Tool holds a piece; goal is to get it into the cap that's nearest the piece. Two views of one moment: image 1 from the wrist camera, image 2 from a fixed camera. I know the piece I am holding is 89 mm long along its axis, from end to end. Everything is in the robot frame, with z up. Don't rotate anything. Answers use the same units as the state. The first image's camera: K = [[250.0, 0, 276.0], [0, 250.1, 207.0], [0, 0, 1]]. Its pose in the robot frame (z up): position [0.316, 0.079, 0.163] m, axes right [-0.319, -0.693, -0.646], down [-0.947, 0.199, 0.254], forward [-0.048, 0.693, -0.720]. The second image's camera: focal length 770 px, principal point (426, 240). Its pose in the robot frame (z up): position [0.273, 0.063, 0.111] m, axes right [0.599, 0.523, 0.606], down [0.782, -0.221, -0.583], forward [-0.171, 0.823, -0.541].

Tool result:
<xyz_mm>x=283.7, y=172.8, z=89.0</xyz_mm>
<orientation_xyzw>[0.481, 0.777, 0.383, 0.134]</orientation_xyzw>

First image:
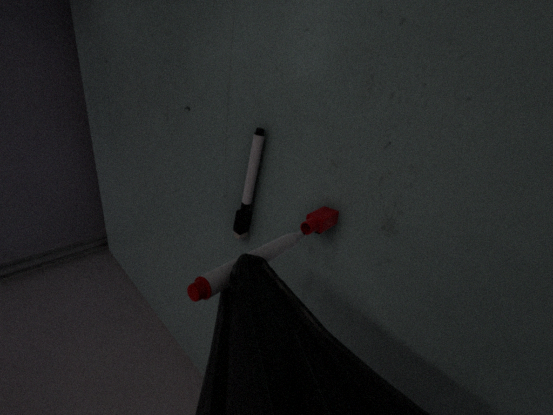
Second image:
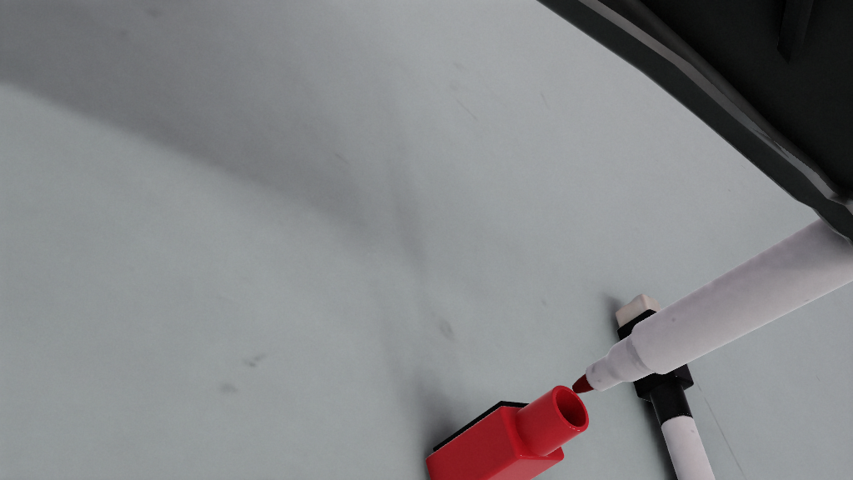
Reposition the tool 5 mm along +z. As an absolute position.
x=283.7, y=172.8, z=94.0
